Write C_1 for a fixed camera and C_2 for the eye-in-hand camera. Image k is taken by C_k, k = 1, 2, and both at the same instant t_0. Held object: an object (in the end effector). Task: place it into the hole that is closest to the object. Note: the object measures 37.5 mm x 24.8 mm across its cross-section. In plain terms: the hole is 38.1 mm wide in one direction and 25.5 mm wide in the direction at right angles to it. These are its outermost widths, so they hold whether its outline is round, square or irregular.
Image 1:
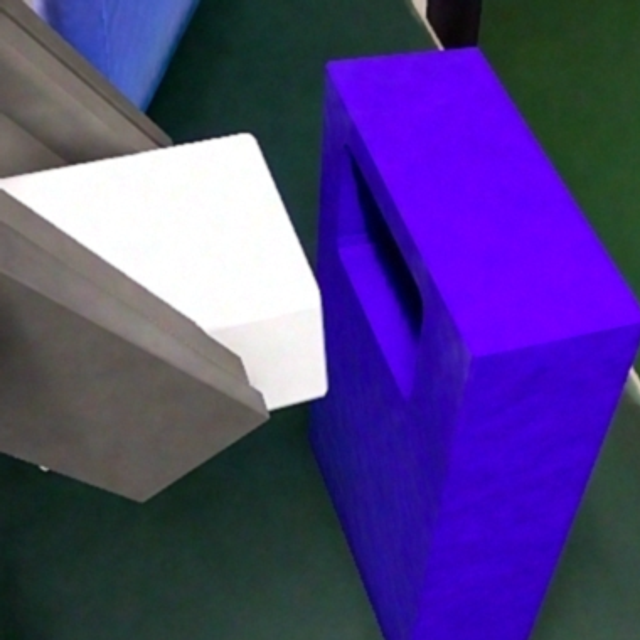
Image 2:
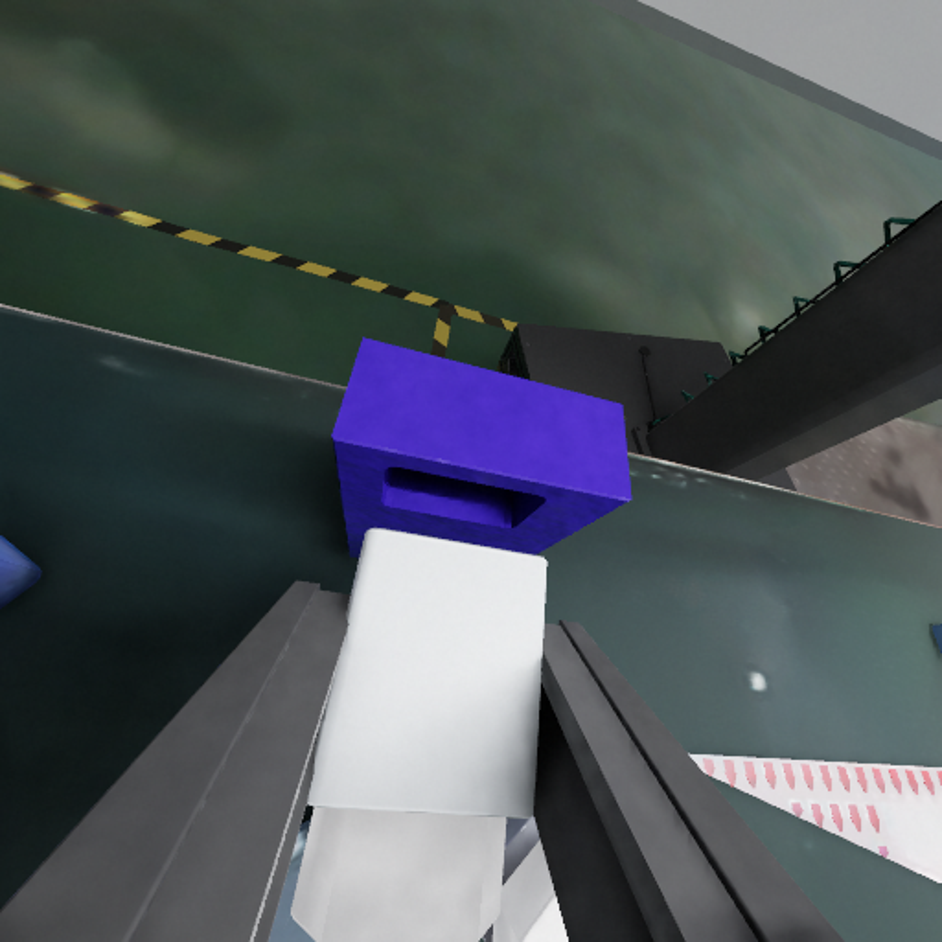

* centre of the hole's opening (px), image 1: (376, 272)
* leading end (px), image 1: (290, 263)
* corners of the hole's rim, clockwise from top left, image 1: (343, 135), (425, 301), (408, 409), (336, 249)
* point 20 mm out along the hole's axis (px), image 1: (254, 293)
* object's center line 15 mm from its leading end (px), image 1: (193, 285)
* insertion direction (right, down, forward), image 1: [0.90, -0.21, 0.39]
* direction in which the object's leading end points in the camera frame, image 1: [0.91, -0.26, 0.31]
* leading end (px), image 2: (451, 551)
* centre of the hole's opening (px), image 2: (458, 501)
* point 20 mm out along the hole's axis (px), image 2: (448, 582)
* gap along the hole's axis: 14.0 mm
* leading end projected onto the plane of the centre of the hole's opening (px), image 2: (458, 494)
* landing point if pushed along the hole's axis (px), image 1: (376, 249)

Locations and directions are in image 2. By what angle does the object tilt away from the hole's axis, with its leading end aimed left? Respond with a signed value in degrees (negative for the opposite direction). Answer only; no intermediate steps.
-1

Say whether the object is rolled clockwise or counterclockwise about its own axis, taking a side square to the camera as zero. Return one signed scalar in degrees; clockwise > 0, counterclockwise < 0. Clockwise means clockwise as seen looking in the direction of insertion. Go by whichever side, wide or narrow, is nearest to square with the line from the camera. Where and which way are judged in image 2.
+9

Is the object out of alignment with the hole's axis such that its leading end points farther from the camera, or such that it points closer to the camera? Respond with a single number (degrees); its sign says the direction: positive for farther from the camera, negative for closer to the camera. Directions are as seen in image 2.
-5

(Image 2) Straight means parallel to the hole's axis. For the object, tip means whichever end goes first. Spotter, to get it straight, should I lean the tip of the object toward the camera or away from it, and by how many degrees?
Away from the camera, 5°

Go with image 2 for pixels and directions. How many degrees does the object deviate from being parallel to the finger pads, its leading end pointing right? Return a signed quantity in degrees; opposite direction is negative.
0

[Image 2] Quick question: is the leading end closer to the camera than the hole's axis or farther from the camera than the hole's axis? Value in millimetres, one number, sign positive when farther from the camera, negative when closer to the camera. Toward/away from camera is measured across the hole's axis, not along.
-4.5

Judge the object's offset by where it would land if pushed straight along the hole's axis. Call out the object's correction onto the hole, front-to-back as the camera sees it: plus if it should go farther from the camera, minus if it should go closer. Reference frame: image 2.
+4.5 mm

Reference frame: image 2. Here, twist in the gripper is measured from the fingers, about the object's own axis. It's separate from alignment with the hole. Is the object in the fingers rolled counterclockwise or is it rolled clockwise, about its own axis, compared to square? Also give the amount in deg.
0 degrees

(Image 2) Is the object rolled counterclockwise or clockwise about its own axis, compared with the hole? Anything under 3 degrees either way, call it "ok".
ok

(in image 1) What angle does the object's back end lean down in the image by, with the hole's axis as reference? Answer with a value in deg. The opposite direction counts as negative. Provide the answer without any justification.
+3

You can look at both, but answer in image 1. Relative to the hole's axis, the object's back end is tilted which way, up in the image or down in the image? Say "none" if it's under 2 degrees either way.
down

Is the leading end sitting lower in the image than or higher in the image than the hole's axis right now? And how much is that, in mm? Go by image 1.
higher, 3.7 mm

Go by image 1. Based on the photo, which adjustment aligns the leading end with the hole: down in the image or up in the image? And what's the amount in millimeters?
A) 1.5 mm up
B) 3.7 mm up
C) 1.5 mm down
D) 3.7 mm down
D
